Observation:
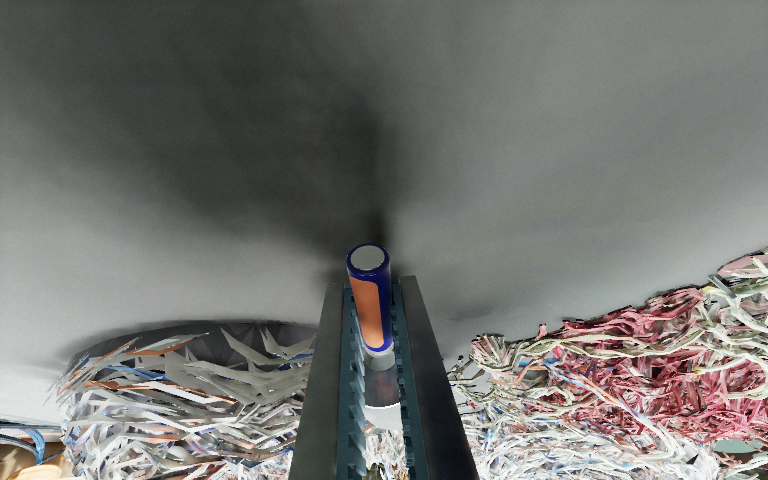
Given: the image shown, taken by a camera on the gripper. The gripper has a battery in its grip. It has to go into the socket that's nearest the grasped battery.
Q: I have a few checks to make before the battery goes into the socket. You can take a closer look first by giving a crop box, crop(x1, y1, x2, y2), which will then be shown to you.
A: crop(300, 260, 440, 400)
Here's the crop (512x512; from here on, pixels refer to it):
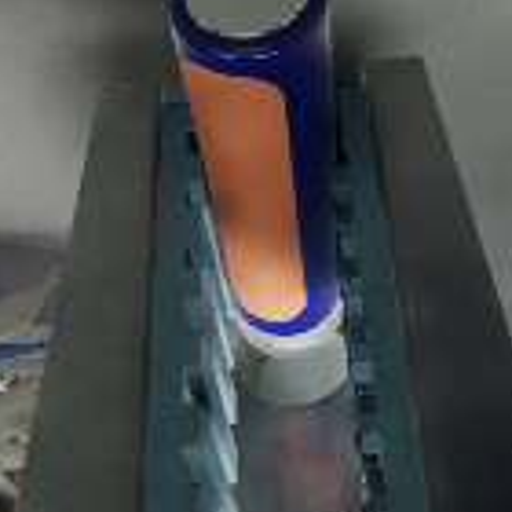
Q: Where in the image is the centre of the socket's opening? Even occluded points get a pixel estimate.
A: (294, 328)
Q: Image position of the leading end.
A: (290, 310)
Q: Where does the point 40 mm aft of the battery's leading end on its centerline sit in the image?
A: (253, 35)
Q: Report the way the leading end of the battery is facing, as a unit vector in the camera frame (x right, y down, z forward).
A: [0.05, 0.74, 0.67]
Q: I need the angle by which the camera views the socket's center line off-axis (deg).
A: 23°
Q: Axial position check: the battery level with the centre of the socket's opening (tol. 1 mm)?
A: Yes
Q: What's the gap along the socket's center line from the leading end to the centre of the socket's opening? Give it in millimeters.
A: 0.5 mm
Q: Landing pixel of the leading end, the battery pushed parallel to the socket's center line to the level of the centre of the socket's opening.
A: (291, 312)
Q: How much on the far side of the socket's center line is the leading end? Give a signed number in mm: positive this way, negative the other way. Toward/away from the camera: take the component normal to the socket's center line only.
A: 1.6
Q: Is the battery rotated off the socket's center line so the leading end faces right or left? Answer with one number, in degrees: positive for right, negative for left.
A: -5
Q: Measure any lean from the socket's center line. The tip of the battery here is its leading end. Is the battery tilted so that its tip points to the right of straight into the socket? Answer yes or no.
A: no
